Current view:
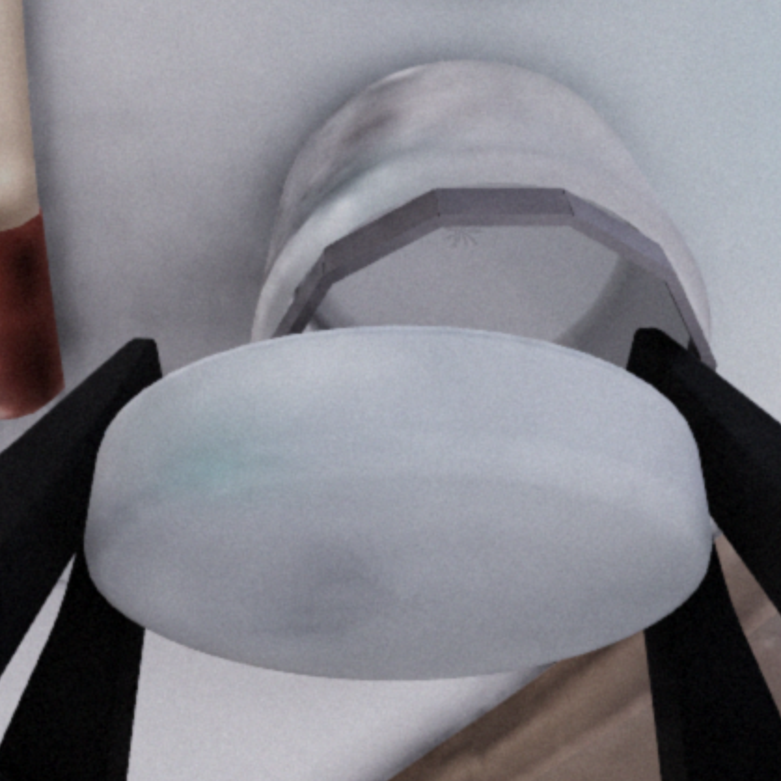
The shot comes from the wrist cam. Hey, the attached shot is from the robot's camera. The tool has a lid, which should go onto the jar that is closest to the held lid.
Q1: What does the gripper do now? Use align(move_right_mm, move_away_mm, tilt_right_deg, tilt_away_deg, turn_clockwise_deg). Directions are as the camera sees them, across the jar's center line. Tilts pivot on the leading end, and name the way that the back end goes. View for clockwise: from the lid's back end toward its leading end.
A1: align(11.2, 3.3, 3, -22, 0)
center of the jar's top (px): (493, 419)
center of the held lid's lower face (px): (398, 504)
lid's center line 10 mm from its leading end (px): (398, 596)
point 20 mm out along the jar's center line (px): (512, 538)
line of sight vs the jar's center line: 38°
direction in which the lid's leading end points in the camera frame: [0.01, -0.78, 0.63]
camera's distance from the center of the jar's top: 11.2 cm
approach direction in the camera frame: [0.01, -0.49, 0.87]
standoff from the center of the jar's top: 16.8 mm
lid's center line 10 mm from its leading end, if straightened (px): (399, 575)
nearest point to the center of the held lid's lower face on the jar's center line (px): (509, 517)
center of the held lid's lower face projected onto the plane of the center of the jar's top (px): (395, 406)
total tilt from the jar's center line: 22°
